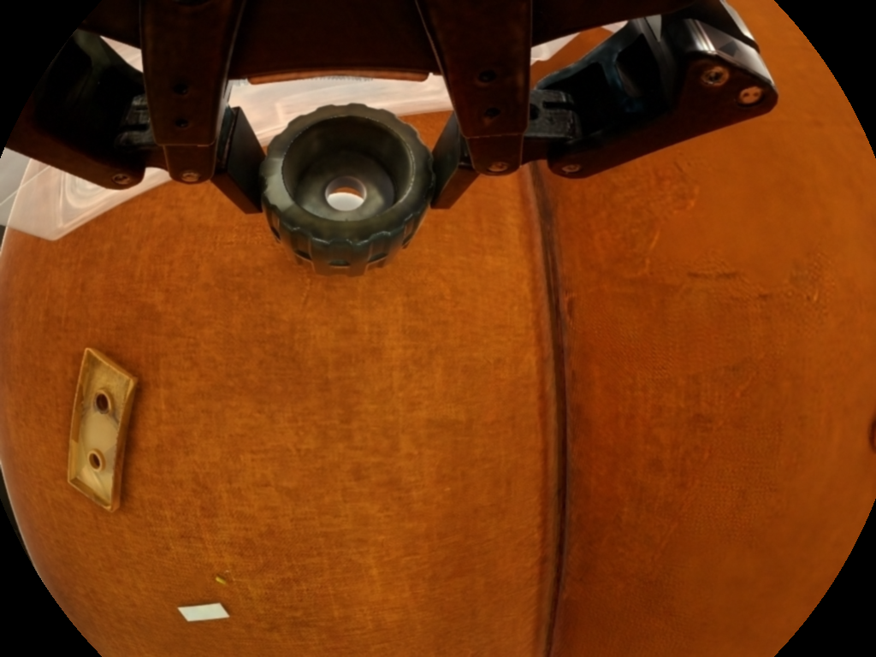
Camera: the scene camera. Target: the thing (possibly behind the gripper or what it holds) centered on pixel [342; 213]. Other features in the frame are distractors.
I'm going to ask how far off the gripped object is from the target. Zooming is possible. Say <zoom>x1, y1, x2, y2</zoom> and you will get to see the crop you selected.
<zoom>220, 100, 440, 320</zoom>
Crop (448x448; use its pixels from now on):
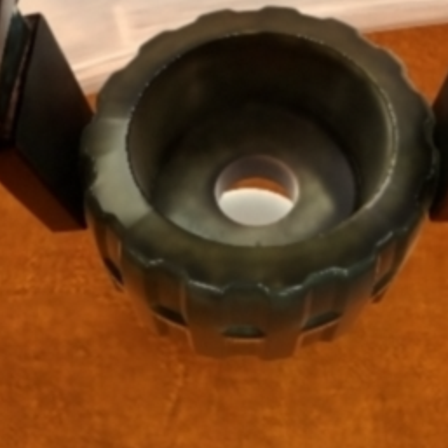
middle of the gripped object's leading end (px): (255, 213)
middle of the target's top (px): (250, 231)
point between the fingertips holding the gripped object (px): (264, 175)
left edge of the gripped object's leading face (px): (102, 209)
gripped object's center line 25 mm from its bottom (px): (260, 143)
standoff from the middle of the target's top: 12.6 mm
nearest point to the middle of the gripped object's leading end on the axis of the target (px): (252, 203)
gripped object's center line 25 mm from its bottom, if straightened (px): (263, 142)
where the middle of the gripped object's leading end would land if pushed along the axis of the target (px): (252, 241)

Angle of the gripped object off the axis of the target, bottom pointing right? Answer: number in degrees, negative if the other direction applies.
1

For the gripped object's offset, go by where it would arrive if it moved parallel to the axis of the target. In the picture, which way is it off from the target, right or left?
right

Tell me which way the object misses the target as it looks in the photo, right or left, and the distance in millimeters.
Right, 0.6 millimeters

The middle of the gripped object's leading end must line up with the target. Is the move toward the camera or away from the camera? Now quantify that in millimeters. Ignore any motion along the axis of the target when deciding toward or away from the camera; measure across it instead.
away, 2.2 mm

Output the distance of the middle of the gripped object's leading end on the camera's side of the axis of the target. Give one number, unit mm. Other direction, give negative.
2.2
